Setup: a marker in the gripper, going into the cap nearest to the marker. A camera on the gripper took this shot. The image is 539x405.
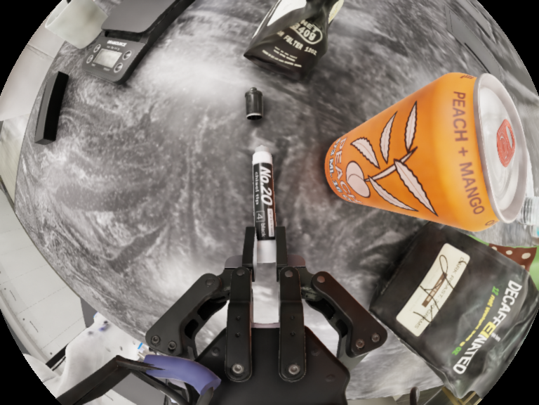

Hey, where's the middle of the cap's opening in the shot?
(254, 117)
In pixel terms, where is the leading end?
(261, 145)
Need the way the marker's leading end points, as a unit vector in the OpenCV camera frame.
[-0.05, -0.98, 0.21]
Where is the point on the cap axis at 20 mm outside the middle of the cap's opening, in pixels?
(255, 138)
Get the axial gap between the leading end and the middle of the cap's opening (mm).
27
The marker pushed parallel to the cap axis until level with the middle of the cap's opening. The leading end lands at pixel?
(260, 118)
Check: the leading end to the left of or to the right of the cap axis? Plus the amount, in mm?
5 mm right
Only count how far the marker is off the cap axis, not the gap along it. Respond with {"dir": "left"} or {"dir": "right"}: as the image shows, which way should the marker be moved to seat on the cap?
{"dir": "left"}
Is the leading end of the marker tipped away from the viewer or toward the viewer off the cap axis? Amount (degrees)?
17° away
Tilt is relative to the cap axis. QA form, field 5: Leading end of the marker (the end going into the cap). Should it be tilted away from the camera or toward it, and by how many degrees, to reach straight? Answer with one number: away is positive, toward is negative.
-17°
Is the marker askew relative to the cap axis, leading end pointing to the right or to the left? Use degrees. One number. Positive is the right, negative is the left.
1
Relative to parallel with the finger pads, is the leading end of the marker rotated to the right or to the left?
Left
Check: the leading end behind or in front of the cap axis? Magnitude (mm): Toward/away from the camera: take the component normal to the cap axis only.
Unclear from this view: probably between 1 mm in front and 11 mm behind. I'd look again from closer, or from another side.
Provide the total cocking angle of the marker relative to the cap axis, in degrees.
17
